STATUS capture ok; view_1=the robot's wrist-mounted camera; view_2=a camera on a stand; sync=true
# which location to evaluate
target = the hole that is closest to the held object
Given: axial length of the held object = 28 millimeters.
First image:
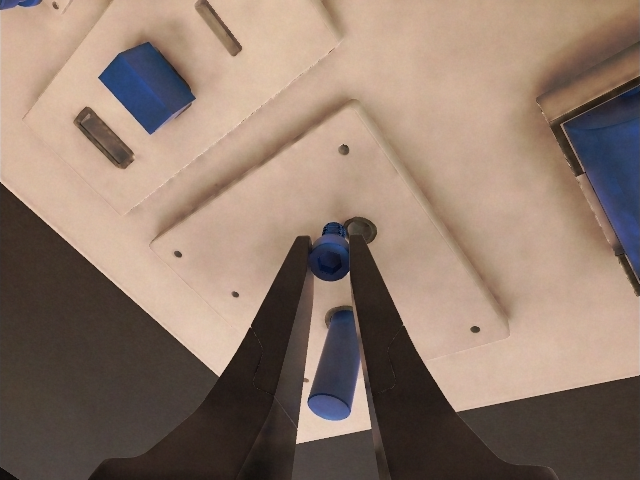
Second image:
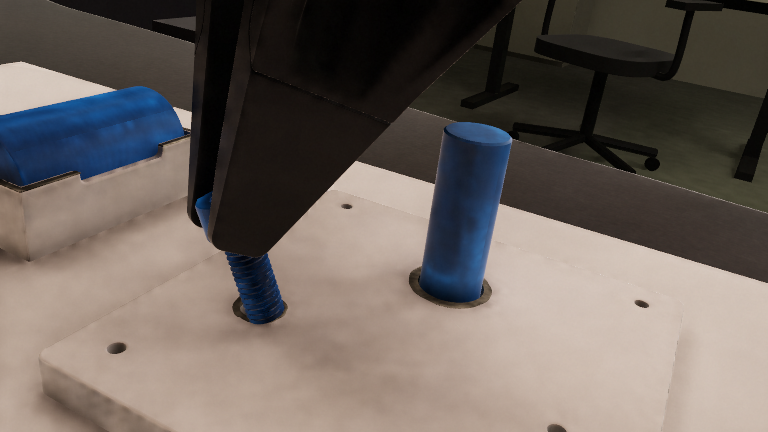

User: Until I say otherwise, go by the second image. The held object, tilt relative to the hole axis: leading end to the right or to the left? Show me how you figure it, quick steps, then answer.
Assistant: Leading end at [266, 313]
10 mm back along its center line: [252, 273]
If it were straight, that would be at [268, 273]
The difference has a component of 15.4 px to the left
At about 4.88 px/mm, that's 15.4 / 4.88 = 3.2 mm
Its rear end leans asin(3.2 / 10) = 19° that way, so its leading end points to the right
=> right
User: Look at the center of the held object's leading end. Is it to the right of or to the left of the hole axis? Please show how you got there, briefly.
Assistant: Leading end at [266, 313], hole at [260, 307]
Gap along the axis ≈ 4.1 mm
Pushed straight in, it lands at [265, 329]
Its miss has a component of 6.6 px to the right
Scale that way ≈ 4.56 px/mm
Offset = 6.6 / 4.56 = 1.4 mm
=> right
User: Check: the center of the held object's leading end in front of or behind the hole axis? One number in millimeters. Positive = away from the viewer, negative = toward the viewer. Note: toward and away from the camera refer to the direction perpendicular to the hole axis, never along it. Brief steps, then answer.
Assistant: The second image: leading end at [266, 313], hole at [260, 307]
The first image: leading end at [334, 232], hole at [359, 231]
Let g be the gap along the axis, d the offset away from the second image's camera, and s the offset to the right in the second image
s ≈ 1.5 mm
In the second image it looks -1.3 mm out along the axis: 0.83 g + 0.55 d = -1.3
In the first image it looks -8.6 mm across the axis (right is positive): 0.99 d - 0.1 s = -8.6
Solving: g = 4.1 mm, d = -8.5 mm
=> -8.5
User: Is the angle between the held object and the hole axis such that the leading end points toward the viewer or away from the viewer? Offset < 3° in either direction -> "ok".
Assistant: toward
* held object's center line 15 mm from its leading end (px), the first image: [332, 247]
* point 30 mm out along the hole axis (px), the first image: [344, 285]
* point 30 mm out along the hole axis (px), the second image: [264, 186]
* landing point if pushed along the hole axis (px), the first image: [336, 226]
